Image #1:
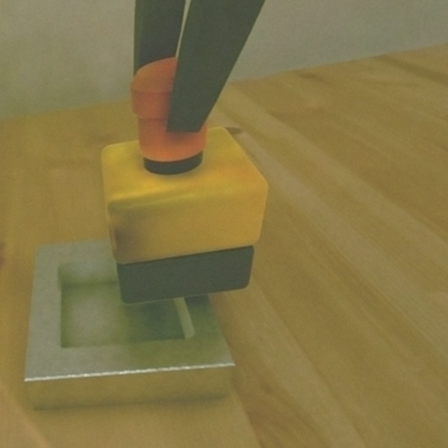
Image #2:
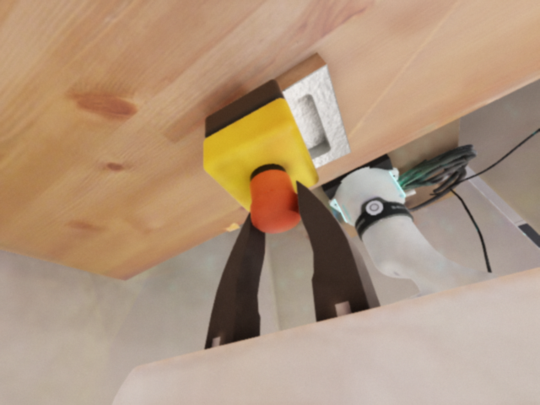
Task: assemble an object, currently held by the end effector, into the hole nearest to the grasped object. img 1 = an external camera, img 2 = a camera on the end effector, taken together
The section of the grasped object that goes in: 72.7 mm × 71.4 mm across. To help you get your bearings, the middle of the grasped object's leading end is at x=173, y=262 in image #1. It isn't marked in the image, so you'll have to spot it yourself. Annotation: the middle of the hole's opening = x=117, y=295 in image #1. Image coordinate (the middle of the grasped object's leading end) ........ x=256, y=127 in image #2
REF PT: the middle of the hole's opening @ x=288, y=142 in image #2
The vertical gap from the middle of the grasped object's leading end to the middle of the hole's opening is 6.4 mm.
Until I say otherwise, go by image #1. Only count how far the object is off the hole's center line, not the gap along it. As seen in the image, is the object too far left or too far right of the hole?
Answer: Too far right
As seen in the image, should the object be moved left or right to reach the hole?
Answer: Left
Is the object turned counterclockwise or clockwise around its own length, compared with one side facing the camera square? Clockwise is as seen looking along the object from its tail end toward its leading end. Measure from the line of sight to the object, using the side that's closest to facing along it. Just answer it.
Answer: Counterclockwise
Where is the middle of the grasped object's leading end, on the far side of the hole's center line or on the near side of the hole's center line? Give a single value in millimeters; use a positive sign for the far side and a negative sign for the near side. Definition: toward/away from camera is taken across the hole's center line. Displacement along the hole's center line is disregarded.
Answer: +25.5
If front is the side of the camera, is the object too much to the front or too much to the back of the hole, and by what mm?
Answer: Too much to the back, 25.5 mm.
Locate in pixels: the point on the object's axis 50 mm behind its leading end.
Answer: x=172, y=188
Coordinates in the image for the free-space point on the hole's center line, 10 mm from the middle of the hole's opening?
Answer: x=117, y=283
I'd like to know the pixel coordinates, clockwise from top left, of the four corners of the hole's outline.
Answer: x=57, y=264, x=168, y=252, x=196, y=337, x=55, y=349
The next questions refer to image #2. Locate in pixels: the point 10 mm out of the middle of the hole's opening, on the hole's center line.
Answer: x=290, y=147
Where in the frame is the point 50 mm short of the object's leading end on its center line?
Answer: x=263, y=164
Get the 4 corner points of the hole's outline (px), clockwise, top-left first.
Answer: x=238, y=132, x=310, y=91, x=332, y=150, x=272, y=178
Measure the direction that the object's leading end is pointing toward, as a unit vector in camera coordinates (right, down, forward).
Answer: [-0.16, -0.81, 0.57]
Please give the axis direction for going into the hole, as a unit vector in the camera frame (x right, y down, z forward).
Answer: [-0.14, -0.76, 0.64]
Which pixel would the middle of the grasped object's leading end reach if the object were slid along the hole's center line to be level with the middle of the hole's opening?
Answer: x=256, y=124
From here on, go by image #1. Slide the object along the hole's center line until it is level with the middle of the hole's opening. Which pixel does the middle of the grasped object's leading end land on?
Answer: x=172, y=270
